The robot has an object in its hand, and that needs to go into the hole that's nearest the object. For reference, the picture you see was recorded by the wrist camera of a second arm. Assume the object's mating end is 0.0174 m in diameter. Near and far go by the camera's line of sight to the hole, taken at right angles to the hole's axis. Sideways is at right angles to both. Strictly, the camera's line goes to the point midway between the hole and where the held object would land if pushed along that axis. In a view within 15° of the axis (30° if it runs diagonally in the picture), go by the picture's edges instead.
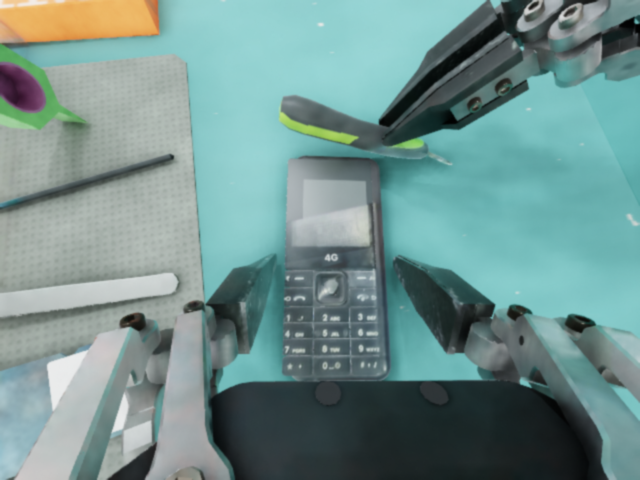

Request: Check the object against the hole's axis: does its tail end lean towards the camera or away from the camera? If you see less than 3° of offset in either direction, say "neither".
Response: Away
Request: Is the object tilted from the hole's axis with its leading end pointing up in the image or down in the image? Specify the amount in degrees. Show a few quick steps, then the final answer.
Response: Leading end at (279,108)
50 mm back along its center line: (363,134)
If it were straight, that would be at (372,115)
The difference has a component of 20.5 px down in the image
At about 2.0 px/mm, that's 20.5 / 2.0 = 10.2 mm
Its tail end leans asin(10.2 / 50) = 12° that way, so its leading end points up in the image
Final answer: Up, 12°
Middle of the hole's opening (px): (20,88)
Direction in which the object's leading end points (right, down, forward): [-0.95, -0.17, -0.25]
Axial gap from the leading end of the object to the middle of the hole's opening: 134.6 mm
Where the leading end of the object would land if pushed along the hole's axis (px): (22,88)
